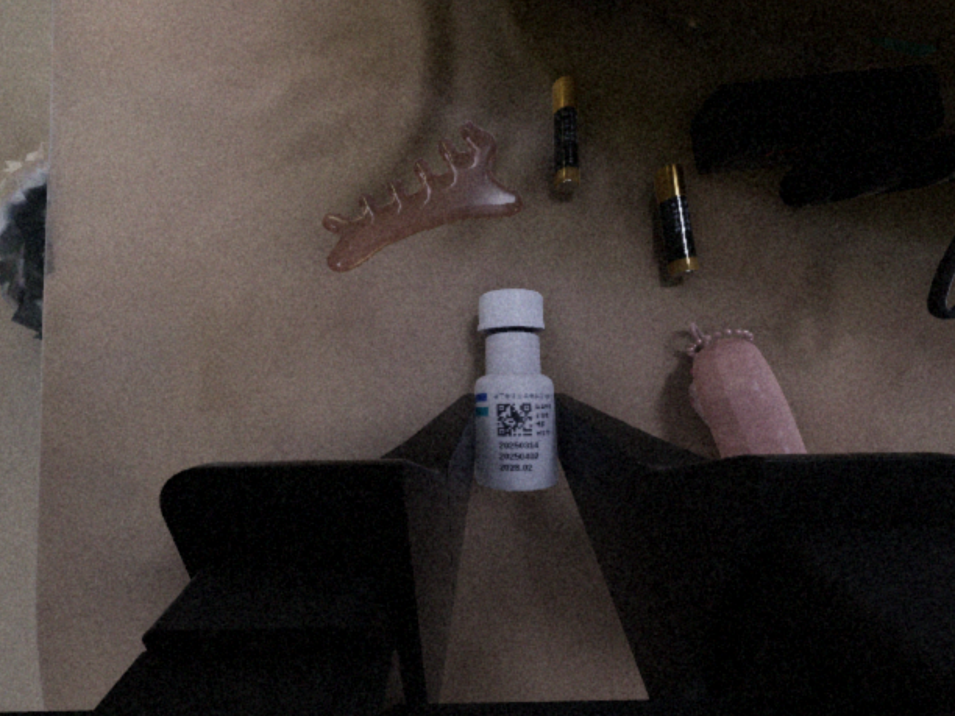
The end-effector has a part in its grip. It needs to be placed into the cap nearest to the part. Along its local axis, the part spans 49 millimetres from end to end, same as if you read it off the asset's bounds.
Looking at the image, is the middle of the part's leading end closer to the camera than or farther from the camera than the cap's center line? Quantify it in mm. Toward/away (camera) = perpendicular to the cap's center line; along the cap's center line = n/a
Unclear from this view: somewhere between 7.0 mm closer and 12.0 mm farther. I'd look again from closer, or from another side.
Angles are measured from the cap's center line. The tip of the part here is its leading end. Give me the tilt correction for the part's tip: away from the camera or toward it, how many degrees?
Toward the camera, 9°
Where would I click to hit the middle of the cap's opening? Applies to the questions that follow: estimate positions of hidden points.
[510, 331]
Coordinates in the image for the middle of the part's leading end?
[512, 339]
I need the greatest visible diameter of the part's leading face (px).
53
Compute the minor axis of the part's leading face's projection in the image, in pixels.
14
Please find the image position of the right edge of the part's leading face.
[538, 338]
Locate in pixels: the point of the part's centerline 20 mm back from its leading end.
[513, 395]
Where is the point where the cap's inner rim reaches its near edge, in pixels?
[510, 326]
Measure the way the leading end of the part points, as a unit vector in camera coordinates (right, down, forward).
[-0.01, -0.98, 0.22]
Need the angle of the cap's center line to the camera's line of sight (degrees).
82
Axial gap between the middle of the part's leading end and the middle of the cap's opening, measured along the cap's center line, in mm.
3.6 mm
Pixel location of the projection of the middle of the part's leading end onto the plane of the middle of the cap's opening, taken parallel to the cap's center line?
[511, 329]
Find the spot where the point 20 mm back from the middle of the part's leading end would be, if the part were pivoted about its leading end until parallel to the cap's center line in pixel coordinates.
[513, 395]
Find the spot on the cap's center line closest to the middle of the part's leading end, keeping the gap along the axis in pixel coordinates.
[511, 340]
